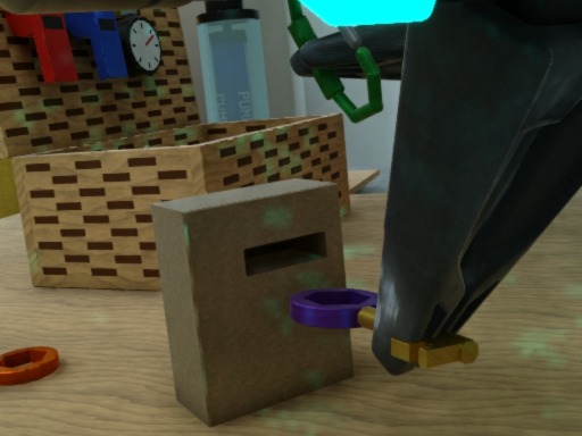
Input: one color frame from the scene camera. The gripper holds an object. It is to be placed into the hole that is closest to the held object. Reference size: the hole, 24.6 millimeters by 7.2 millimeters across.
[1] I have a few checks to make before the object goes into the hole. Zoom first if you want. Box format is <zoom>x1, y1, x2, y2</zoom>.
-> <zoom>170, 86, 520, 436</zoom>
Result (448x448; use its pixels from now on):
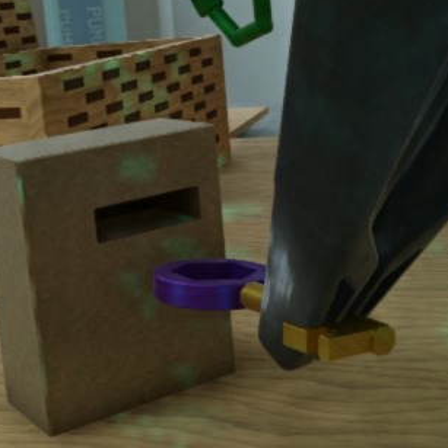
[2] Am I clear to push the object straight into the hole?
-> No. Turn the object 7° counterclockwise, as seen from its tail end. Shift the object 8.8 mm up in the image and 2.9 mm towards the camera. Then slide it straight in.
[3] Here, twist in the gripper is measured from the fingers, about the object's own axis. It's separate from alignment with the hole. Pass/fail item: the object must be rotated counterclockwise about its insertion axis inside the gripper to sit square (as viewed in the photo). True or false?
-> True
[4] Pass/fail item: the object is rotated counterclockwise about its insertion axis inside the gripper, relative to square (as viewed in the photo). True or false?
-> False
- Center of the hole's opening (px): (149,213)
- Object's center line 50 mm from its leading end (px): (369,336)
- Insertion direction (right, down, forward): [-0.52, -0.11, 0.85]
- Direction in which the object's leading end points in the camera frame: [-0.53, -0.09, 0.85]
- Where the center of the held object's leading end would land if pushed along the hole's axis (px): (147,259)
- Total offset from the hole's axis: 9.3 mm
